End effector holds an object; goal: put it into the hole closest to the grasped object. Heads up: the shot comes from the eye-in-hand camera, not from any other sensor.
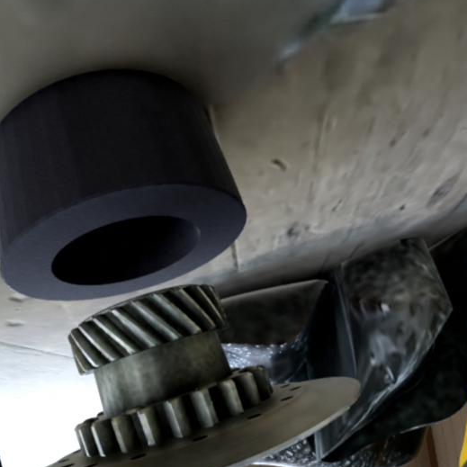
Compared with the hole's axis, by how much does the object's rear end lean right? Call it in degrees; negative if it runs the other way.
+4.0

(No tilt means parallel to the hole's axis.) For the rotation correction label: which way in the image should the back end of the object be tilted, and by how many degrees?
Left, 4.0°

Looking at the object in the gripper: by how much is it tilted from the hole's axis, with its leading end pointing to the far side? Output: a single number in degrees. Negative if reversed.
-5.5

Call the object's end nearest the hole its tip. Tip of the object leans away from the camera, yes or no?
No

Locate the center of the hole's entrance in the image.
[126, 255]

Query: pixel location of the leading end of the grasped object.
[140, 308]

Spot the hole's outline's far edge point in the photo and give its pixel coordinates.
[133, 279]

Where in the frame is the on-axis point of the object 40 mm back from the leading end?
[181, 433]

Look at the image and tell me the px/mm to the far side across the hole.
1.2

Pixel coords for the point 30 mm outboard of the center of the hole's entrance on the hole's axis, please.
[150, 345]

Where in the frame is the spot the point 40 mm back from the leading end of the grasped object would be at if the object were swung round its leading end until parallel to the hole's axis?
[172, 437]

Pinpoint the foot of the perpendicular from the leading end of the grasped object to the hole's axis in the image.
[140, 308]

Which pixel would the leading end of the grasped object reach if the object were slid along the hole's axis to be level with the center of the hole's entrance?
[126, 255]
